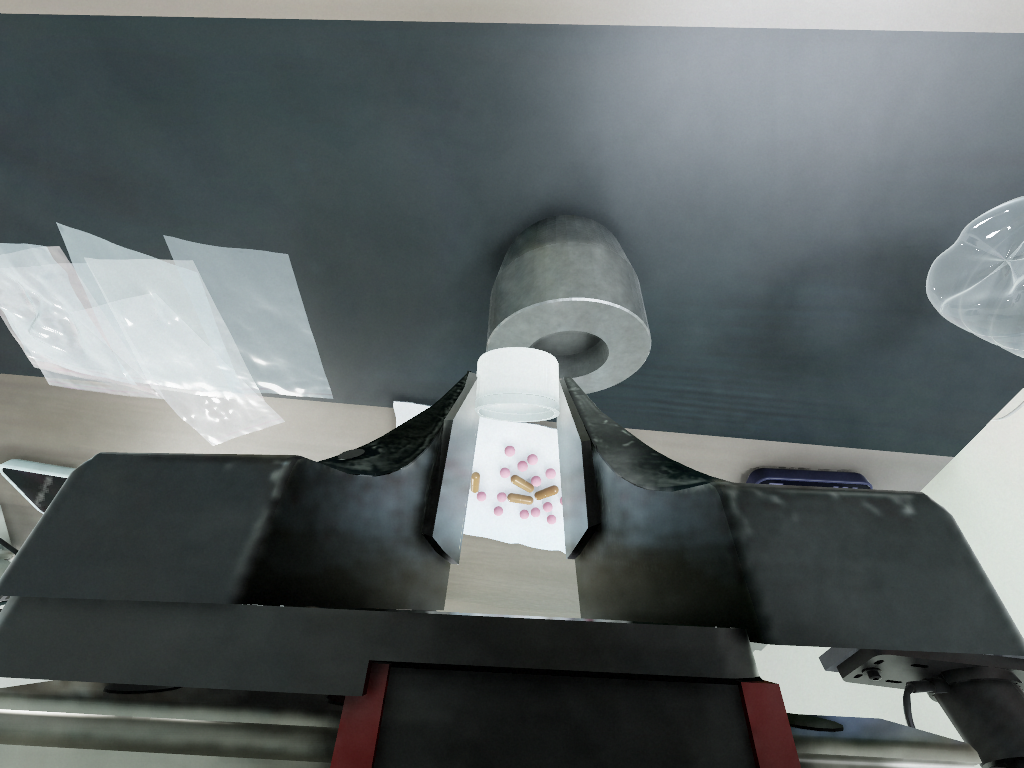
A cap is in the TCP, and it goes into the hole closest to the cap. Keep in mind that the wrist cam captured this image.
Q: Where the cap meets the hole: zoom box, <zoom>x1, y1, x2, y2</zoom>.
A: <zoom>370, 230, 660, 520</zoom>
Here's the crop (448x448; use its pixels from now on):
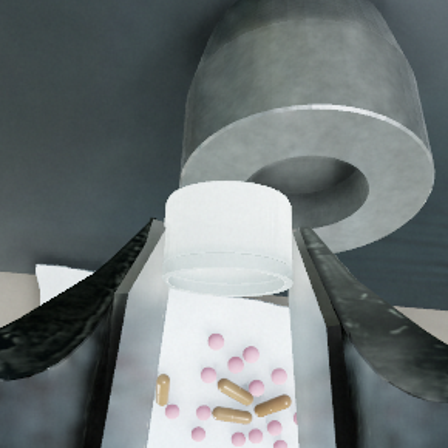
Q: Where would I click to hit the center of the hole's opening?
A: (303,196)
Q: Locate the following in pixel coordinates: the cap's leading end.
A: (228,202)
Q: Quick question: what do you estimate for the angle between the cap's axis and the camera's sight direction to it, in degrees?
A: 69
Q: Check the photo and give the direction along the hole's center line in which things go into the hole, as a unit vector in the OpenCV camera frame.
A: [0.03, -0.85, 0.52]
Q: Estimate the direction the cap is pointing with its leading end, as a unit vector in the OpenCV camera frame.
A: [0.04, -0.95, 0.30]
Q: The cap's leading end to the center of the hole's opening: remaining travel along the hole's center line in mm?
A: 4.4 mm
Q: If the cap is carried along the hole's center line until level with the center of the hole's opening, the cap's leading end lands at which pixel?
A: (228,188)
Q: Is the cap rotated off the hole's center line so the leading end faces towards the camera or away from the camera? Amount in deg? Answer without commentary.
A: 14° towards
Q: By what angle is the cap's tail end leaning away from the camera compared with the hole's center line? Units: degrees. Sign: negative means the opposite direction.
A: 14
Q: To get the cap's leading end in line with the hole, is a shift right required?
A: yes
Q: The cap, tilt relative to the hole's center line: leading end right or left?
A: right
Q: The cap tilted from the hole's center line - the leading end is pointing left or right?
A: right
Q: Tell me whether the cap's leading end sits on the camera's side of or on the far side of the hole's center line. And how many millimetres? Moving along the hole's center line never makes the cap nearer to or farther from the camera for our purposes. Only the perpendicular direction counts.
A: 4.0 mm to the camera's side
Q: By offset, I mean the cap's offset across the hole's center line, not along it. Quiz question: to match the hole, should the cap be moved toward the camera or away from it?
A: Away from it
